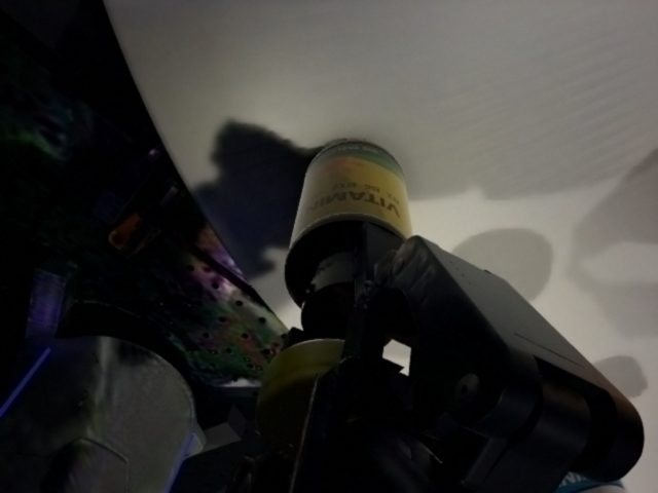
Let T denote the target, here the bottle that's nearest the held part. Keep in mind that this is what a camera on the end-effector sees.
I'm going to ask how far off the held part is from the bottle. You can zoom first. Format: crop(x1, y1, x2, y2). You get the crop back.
crop(210, 240, 450, 480)
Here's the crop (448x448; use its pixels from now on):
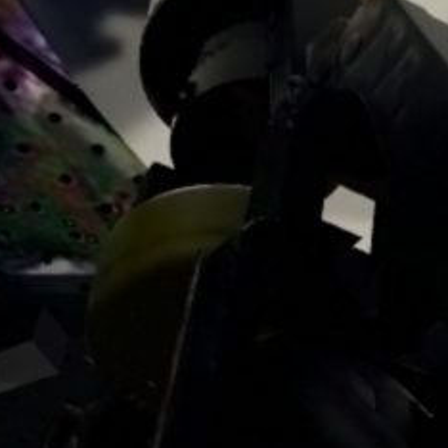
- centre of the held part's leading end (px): (223, 277)
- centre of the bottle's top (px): (260, 151)
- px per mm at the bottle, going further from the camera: 4.3
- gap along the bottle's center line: 25 mm
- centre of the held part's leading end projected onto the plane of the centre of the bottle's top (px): (231, 170)
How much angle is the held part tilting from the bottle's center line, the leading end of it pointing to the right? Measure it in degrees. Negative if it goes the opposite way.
-1
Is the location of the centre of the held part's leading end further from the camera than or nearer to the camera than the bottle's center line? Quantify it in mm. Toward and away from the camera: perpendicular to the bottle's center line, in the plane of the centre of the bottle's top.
further, 5 mm
